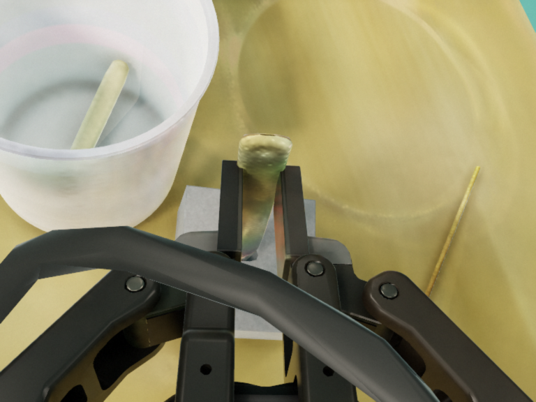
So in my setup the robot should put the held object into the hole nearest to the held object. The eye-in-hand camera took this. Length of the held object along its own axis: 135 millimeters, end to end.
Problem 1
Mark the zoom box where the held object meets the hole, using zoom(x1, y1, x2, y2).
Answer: zoom(200, 190, 300, 290)
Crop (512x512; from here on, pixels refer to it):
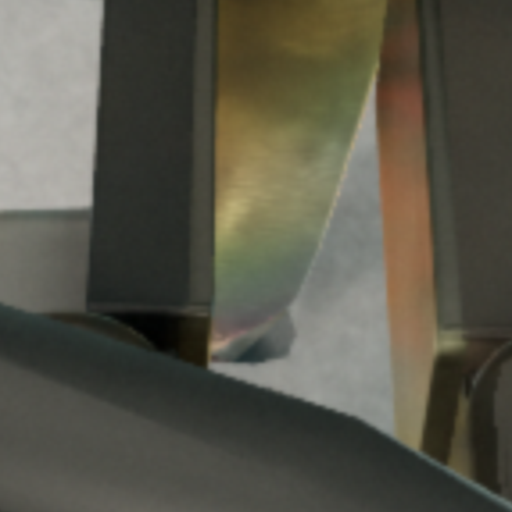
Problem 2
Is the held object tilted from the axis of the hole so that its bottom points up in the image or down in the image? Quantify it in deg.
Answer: 2° down
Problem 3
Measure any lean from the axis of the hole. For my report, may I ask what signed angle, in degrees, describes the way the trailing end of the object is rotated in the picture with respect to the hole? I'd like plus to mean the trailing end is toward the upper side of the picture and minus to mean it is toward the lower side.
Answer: +2°
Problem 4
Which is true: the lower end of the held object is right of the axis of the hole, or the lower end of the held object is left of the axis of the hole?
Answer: left
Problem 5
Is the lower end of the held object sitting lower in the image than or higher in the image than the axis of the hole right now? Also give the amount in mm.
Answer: 3 mm lower
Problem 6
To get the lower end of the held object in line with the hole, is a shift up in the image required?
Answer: yes
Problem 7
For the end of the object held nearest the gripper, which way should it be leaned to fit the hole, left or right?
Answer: right
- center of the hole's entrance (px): [211, 327]
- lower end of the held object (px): [211, 350]
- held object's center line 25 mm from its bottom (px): [227, 281]
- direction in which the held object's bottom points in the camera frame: [-0.11, 0.36, 0.93]
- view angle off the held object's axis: 15°
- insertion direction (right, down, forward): [-0.26, 0.31, 0.92]
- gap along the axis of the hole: 4 mm
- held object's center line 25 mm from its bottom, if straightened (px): [268, 294]
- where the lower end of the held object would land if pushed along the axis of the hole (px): [202, 359]
